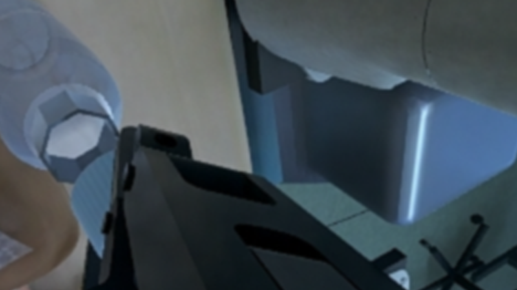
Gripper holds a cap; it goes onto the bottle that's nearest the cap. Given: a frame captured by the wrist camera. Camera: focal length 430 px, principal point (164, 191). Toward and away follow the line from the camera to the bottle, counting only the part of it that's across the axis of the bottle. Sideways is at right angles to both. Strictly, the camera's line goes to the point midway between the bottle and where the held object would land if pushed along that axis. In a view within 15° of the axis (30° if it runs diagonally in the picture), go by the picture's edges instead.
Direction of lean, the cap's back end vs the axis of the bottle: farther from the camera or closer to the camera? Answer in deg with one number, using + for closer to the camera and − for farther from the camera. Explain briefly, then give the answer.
If it were straight, the cap would be seen about 35° from end-on
It's seen about 51° from end-on
Its back end leans 51 - 35 = 16° farther from the camera, so its leading end points closer to the camera
Answer: -16

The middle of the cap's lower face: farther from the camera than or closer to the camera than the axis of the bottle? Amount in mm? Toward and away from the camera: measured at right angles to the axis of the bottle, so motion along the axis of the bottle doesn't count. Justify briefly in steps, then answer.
Leading end at (118, 185), bottle at (83, 149)
Gap along the axis ≈ 11.2 mm
Pushed straight on, it lands at (108, 169)
Its miss has a component of 30.6 px farther from the camera
Scale that way ≈ 2.53 px/mm
Offset = 30.6 / 2.53 = 12.1 mm
Answer: Farther, 12.1 mm

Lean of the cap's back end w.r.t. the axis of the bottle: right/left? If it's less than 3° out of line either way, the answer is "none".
none

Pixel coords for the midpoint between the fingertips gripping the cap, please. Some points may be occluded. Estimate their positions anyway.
(135, 201)

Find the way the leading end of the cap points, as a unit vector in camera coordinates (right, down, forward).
[-0.48, -0.67, 0.57]

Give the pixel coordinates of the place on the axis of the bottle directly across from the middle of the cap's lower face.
(92, 164)
